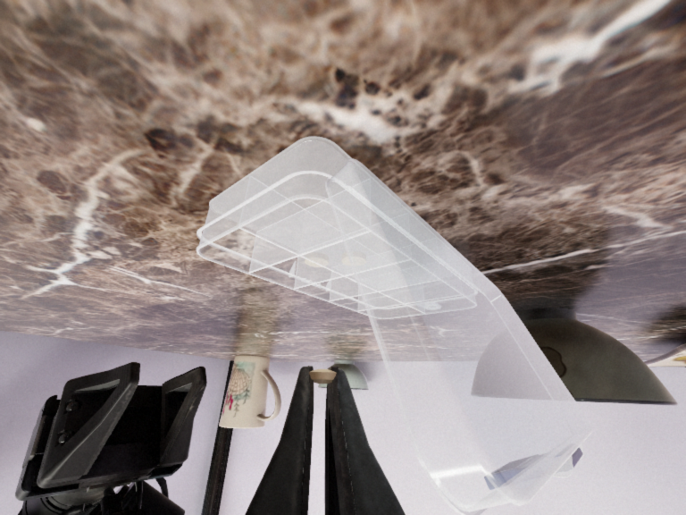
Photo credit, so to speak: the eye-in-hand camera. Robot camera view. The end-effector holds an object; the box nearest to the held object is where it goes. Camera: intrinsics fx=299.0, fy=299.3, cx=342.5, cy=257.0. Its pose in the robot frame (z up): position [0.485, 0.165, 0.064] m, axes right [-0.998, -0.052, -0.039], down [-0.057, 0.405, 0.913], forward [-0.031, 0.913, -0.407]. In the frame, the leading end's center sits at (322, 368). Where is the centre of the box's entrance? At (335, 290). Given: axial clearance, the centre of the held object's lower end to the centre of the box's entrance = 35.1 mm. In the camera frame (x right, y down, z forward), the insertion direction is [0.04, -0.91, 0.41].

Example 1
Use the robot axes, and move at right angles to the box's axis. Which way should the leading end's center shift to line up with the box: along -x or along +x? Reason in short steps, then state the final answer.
Move right ≈ 3.8 mm, along [-1.00, 0.00, 0.00]
Move to the far side ≈ 2.4 mm, along [0.00, 1.00, 0.00]
x: 3.8 × -1.0 + 2.4 × 0.0 = -3.8 mm
Final answer: -x
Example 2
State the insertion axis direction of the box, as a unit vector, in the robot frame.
[0.00, 0.00, -1.00]
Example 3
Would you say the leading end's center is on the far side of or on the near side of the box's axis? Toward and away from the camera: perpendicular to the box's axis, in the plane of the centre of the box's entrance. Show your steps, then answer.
Leading end at (322, 368), box at (335, 290)
Gap along the axis ≈ 35.1 mm
Pushed straight in, it lands at (327, 288)
Its miss has a component of 1.6 px to the near side
Scale that way ≈ 0.66 px/mm
Offset = 1.6 / 0.66 = 2.4 mm
Final answer: Near side
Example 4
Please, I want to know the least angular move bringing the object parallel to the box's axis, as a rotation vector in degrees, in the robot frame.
[0, 1, 0]
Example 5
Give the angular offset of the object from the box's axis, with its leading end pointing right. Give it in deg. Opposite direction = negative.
-1
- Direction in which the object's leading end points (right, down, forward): [0.02, -0.92, 0.40]
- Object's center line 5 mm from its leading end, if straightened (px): (322, 381)
